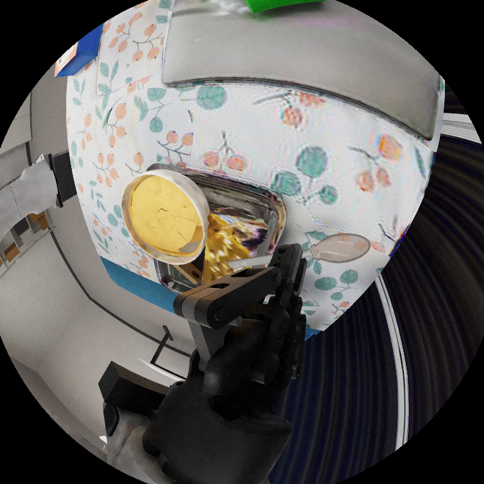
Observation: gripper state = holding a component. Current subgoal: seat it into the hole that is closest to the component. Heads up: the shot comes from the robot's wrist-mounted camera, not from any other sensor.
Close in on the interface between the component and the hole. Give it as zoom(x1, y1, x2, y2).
zoom(160, 200, 270, 310)
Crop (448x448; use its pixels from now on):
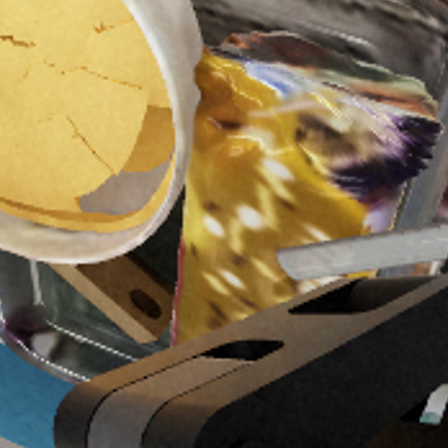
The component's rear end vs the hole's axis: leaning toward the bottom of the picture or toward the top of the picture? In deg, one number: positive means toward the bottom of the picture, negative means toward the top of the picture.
9
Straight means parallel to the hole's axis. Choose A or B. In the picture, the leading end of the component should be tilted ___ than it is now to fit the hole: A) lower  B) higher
A
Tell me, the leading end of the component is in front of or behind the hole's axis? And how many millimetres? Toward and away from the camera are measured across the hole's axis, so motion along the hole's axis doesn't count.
0.3 mm behind
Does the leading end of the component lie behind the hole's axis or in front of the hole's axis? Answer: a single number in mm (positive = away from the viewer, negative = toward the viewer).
0.3
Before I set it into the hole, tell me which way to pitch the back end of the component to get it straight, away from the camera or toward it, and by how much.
Toward the camera by 16°
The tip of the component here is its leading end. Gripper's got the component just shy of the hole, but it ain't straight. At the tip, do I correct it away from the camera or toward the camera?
Away
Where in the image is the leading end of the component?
[284, 265]
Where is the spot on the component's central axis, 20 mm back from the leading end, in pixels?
[346, 258]
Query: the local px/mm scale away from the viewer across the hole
2.4
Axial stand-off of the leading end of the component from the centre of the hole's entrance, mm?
Unclear at this size: about 92 to 120 mm. A closer look would help.
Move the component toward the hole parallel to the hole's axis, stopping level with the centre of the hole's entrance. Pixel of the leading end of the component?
[148, 309]
